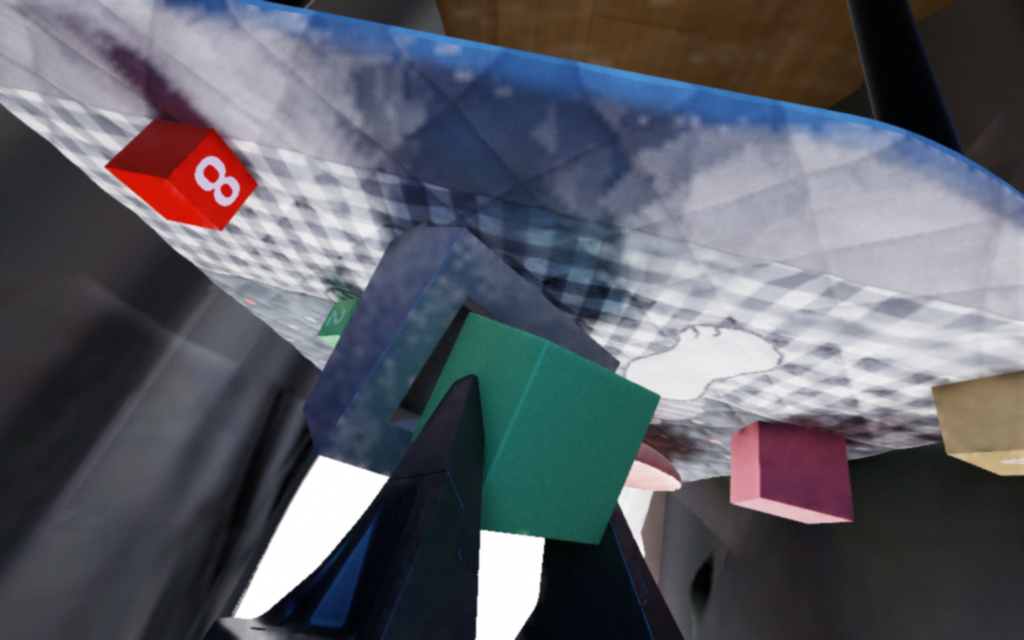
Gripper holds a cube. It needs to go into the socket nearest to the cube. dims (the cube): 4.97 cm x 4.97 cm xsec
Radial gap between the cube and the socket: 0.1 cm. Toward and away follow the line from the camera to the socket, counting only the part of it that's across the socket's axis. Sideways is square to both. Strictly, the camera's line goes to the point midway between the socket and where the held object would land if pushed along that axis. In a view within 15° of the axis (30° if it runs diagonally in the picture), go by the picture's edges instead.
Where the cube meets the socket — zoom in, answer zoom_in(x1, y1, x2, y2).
zoom_in(290, 160, 620, 490)
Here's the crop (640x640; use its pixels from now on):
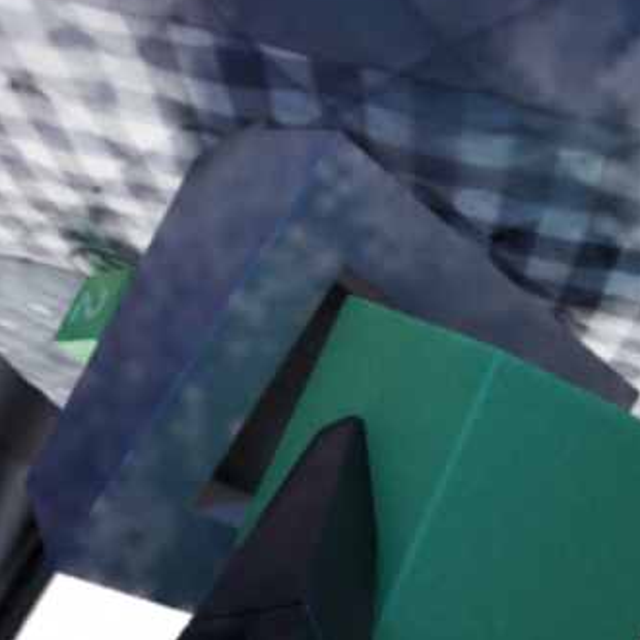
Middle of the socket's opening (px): (370, 439)
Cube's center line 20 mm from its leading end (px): (449, 492)
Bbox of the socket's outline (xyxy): [189, 263, 511, 591]
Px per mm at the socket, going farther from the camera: 4.0
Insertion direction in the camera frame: [-0.55, -0.20, 0.81]
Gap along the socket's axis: 4 mm
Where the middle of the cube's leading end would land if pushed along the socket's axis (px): (386, 447)

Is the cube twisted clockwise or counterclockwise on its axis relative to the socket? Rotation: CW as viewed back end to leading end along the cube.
Counterclockwise

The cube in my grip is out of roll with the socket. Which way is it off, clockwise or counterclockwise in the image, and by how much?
Counterclockwise, by 8.4°.

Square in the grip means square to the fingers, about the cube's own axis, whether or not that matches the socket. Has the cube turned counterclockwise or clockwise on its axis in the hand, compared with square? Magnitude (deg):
6.2 deg counterclockwise

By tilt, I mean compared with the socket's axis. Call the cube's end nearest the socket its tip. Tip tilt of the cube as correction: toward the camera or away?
As correction, the tip should be tilted 4.7° toward the camera.

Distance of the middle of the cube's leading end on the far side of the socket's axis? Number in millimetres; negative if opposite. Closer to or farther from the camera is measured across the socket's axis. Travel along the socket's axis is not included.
5

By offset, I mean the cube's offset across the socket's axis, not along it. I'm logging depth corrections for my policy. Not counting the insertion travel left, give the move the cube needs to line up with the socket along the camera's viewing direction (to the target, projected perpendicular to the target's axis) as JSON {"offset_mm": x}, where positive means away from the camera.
{"offset_mm": -5}

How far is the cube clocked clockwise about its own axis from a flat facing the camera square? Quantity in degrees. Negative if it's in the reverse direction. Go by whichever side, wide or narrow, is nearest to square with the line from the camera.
-13.4
